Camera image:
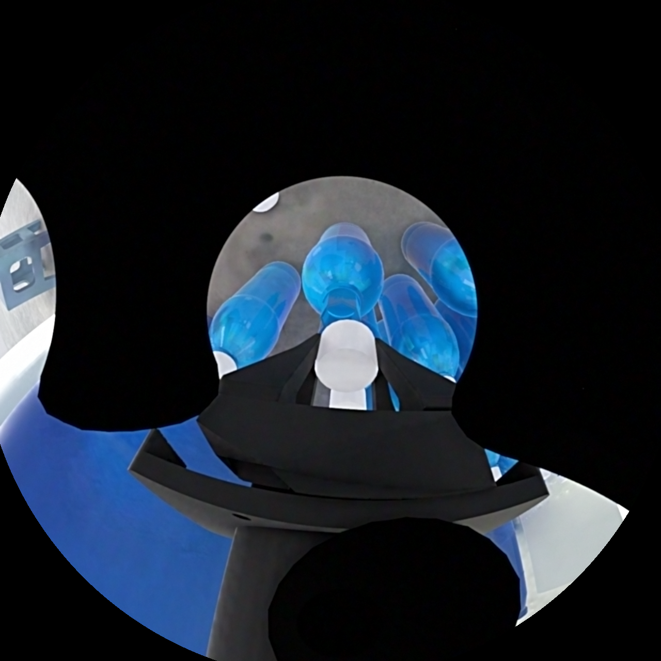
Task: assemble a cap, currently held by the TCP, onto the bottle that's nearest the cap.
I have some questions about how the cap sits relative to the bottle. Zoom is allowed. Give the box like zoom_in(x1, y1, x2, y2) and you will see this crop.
zoom_in(290, 280, 410, 400)
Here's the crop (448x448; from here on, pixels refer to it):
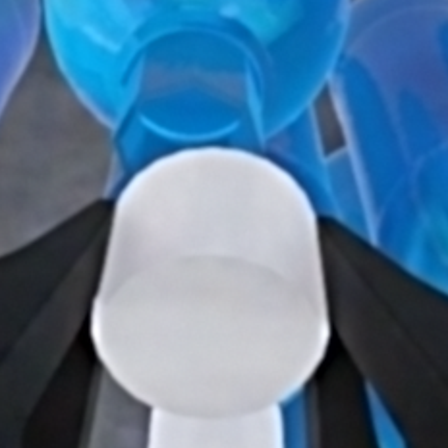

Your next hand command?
Move the cap 4.5 mm left and 4.8 mm to the near side. Then slide it straight on.
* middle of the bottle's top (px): (188, 147)
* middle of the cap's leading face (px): (213, 237)
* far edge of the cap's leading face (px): (209, 316)
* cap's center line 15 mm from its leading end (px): (211, 300)
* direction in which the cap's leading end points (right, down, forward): [0.08, -0.52, 0.85]
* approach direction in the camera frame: [0.07, -0.51, 0.86]
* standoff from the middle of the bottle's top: 19.4 mm
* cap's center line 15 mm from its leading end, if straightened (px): (212, 298)
